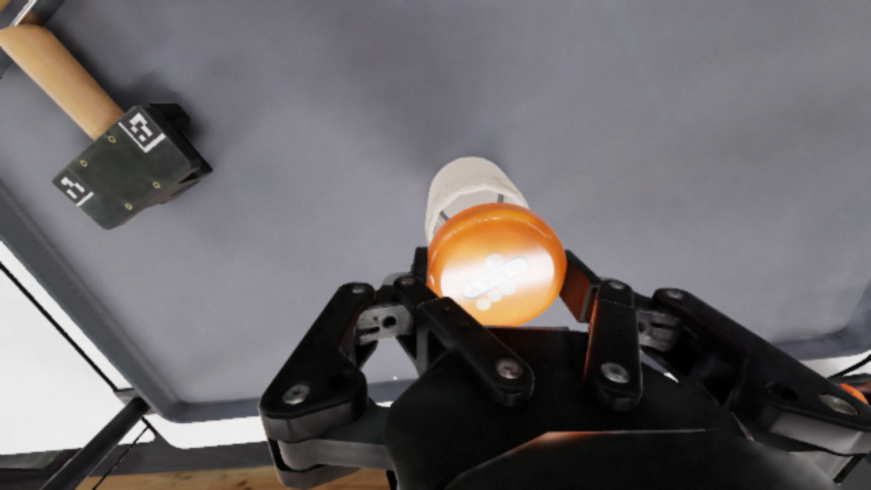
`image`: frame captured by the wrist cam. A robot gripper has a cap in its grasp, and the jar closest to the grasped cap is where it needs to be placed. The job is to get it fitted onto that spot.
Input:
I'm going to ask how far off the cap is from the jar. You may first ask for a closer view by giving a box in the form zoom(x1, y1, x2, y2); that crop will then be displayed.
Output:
zoom(390, 130, 590, 330)
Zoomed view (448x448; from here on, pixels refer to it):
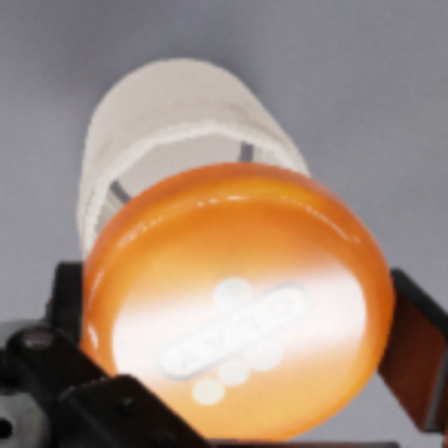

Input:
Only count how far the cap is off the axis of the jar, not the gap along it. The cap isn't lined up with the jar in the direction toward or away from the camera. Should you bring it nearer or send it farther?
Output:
Nearer

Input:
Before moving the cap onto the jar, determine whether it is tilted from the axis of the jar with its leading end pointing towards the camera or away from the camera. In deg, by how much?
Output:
towards, 1 degree

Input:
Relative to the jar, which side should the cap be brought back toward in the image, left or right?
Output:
Left

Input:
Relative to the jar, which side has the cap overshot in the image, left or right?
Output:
Right

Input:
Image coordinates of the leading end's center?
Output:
(226, 303)

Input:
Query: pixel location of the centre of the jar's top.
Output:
(202, 241)

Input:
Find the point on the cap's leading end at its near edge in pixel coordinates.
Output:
(187, 168)

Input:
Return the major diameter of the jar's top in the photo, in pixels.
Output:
236 px

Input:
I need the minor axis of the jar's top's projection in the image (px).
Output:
211 px

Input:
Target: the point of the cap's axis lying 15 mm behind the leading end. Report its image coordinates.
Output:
(237, 337)

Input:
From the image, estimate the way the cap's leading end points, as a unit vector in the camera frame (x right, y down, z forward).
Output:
[0.00, -0.45, 0.89]

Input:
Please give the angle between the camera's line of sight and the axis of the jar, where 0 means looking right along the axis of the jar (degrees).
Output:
26 degrees

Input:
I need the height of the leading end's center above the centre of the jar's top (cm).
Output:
2.7 cm

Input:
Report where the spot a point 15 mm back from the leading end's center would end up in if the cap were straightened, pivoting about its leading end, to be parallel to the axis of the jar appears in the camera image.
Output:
(236, 336)

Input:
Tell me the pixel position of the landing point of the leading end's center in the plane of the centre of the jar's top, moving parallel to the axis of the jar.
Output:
(211, 254)
